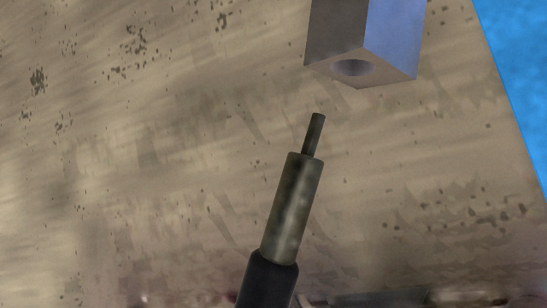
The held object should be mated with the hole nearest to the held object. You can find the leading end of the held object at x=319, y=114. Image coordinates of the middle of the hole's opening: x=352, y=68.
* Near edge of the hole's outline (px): x=354, y=59
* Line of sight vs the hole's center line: 69°
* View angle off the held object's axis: 77°
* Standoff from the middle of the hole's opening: 25.3 mm
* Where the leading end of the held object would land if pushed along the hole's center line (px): x=324, y=71
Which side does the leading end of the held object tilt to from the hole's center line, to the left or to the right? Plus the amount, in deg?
9° right
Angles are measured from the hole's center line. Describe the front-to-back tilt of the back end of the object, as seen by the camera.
Leaning toward the camera
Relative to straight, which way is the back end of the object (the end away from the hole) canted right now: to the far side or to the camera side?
Camera side
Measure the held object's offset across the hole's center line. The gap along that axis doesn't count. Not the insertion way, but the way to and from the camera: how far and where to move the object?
7.0 mm closer to the camera
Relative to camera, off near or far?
Far
